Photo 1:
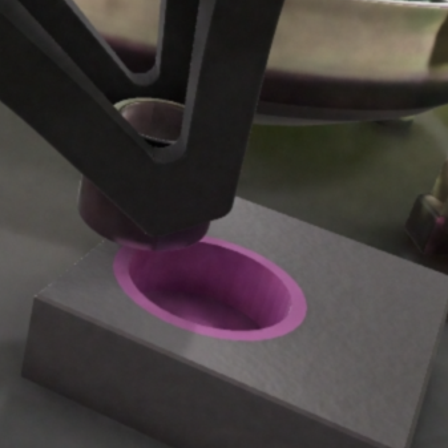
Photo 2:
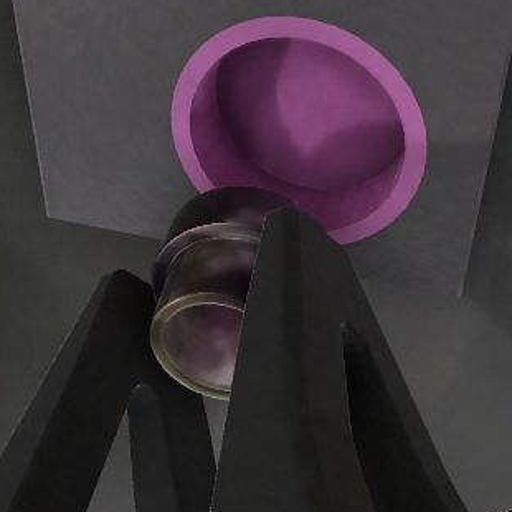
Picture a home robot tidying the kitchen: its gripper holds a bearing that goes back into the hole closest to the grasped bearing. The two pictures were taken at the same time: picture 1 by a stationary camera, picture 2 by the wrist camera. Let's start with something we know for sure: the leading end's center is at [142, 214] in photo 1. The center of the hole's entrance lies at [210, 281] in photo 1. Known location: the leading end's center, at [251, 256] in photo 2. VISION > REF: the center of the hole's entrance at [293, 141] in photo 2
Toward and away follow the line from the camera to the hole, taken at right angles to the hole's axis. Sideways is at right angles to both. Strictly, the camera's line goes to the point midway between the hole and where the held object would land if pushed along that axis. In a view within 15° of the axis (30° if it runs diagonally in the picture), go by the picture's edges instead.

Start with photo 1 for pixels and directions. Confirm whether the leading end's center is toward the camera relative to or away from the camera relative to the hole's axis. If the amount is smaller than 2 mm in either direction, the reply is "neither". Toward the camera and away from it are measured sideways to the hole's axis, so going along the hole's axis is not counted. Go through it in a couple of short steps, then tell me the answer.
Photo 1: leading end at [142, 214], hole at [210, 281]
Photo 2: leading end at [251, 256], hole at [293, 141]
Let g be the gap along the axis, d the offset away from photo 1's camera, and s the offset to the right in photo 1
s ≈ -14.8 mm
In photo 1 it looks 8.4 mm out along the axis: 0.88 g + 0.48 d + 0.03 s = 8.4
In photo 2 it looks 1.9 mm across the axis (right is positive): -0.81 d - 0.59 s = 1.9
Solving: g = 5.4 mm, d = 8.4 mm
=> Away
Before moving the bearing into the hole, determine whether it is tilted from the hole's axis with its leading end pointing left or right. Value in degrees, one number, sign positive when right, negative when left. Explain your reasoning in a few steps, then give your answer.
Leading end at [142, 214]
10 mm back along its center line: [152, 166]
If it were straight, that would be at [154, 165]
The difference has a component of 1.0 px left
At about 5.62 px/mm, that's 1.0 / 5.62 = 0.2 mm
Its back end leans asin(0.2 / 10) = 1° that way, so its leading end points right
=> 1
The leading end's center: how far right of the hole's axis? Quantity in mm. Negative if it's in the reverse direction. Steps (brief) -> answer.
Leading end at [142, 214], hole at [210, 281]
Gap along the axis ≈ 5.4 mm
Pushed straight in, it lands at [136, 240]
Its miss has a component of 81.4 px left
Scale that way ≈ 5.49 px/mm
Offset = 81.4 / 5.49 = 14.8 mm
=> -14.8
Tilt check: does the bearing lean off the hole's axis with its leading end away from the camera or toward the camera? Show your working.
Leading end at [142, 214]
10 mm back along its center line: [152, 166]
If it were straight, that would be at [154, 165]
The difference has a component of 1.8 px toward the camera
At about 2.2 px/mm, that's 1.8 / 2.2 = 0.8 mm
Its back end leans asin(0.8 / 10) = 5° that way, so its leading end points away from the camera
=> Away
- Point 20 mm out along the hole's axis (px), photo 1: [239, 180]
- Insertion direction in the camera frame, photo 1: [-0.19, 0.84, 0.51]
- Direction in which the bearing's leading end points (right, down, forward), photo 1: [-0.16, 0.80, 0.58]
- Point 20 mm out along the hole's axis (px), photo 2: [251, 226]
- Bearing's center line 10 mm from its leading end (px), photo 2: [235, 302]
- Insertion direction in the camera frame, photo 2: [0.29, -0.56, 0.78]
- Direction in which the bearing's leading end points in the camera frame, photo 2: [0.21, -0.57, 0.80]
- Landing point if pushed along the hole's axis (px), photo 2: [261, 234]
